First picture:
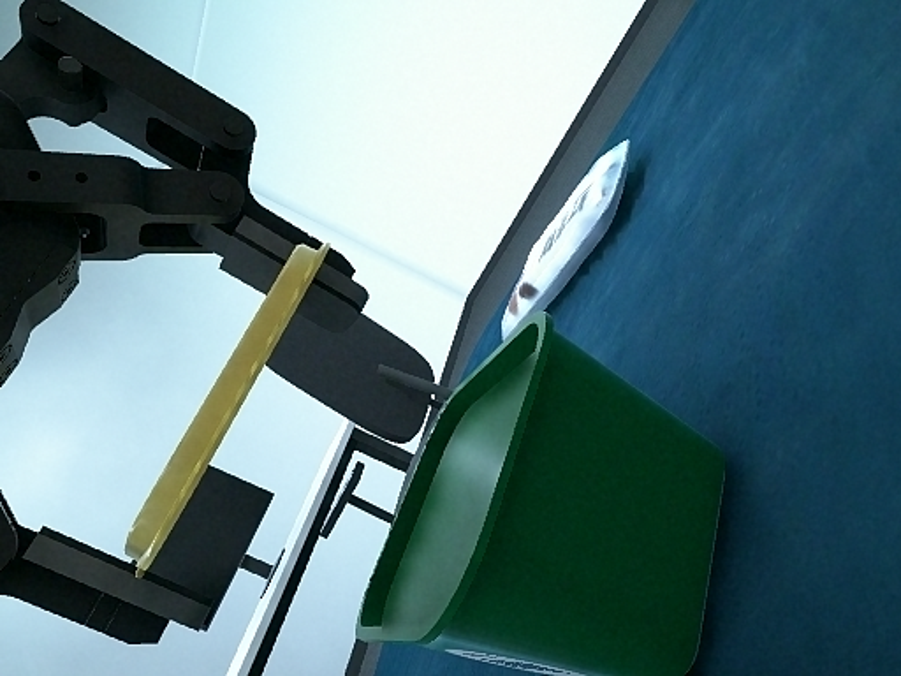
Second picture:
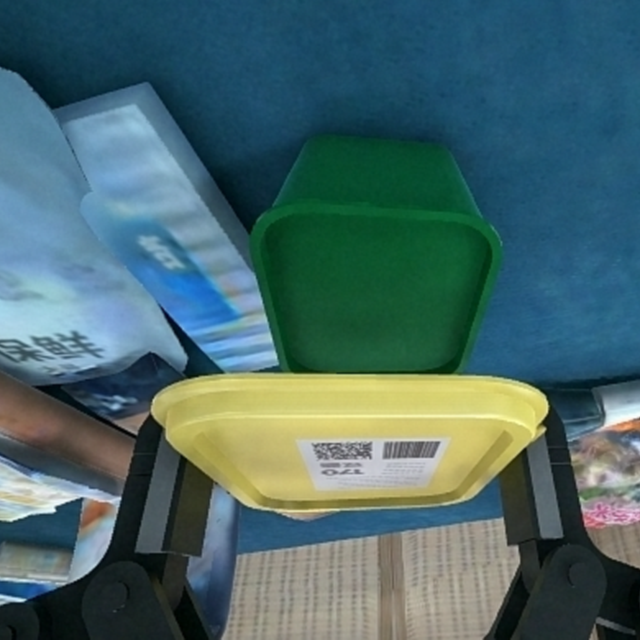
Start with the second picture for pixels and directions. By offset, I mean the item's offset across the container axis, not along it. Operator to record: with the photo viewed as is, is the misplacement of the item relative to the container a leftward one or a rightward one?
Leftward
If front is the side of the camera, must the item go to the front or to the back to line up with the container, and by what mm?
To the back, 9.7 mm.
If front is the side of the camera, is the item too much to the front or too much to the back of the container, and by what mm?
Too much to the front, 9.7 mm.
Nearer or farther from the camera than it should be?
nearer
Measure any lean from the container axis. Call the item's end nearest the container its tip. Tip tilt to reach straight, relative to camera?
8° away from the camera.
